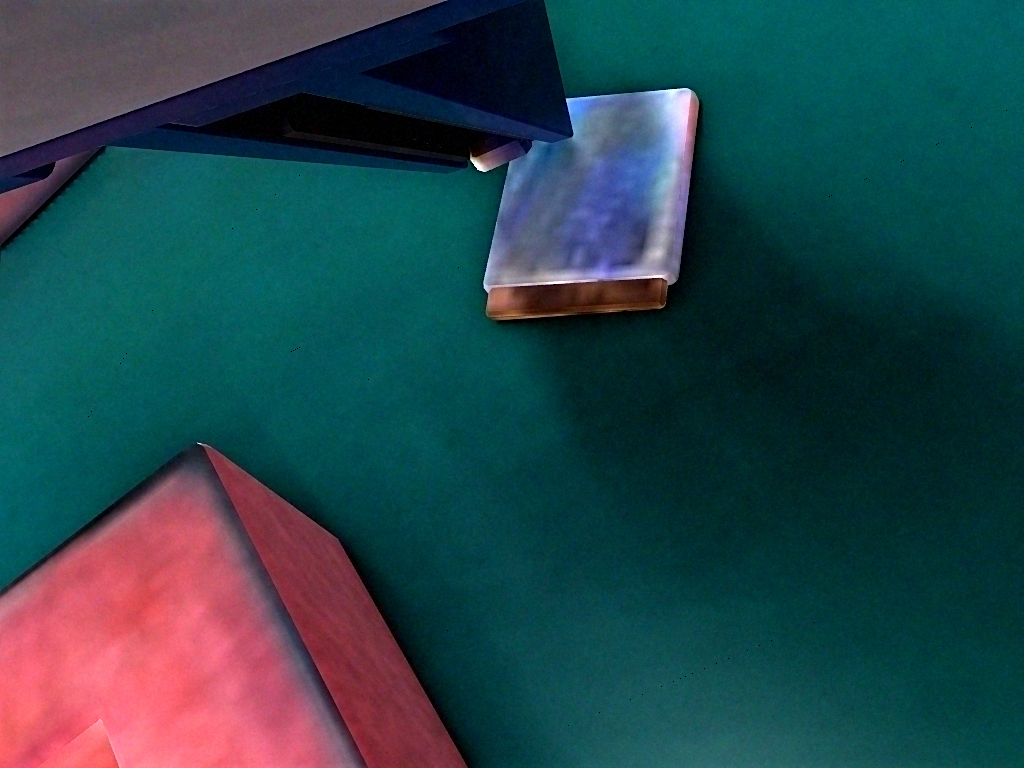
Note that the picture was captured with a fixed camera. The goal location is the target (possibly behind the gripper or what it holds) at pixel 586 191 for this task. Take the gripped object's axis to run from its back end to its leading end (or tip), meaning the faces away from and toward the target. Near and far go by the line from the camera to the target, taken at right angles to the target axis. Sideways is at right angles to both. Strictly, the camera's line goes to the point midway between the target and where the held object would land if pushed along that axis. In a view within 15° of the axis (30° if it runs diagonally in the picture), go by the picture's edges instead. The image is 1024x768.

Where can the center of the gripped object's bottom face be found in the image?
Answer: (500, 128)
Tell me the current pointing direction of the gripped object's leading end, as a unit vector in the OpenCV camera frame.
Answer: [0.43, 0.47, 0.77]
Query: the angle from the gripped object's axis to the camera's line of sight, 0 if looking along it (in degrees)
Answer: 49°
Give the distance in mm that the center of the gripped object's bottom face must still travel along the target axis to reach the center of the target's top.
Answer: 13 mm
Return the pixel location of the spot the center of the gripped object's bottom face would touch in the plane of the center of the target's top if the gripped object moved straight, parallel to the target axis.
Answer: (535, 181)
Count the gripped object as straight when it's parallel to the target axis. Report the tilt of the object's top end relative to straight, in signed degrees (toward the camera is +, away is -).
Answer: -3°
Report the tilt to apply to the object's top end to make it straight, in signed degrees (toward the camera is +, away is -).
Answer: +3°
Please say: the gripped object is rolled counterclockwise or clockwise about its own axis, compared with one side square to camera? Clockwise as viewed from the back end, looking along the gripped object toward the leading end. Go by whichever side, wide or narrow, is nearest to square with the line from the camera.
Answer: Clockwise
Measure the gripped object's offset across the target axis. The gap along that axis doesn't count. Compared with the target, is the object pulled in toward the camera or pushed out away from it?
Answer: Pushed out
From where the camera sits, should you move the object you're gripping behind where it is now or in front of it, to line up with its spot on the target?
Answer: In front
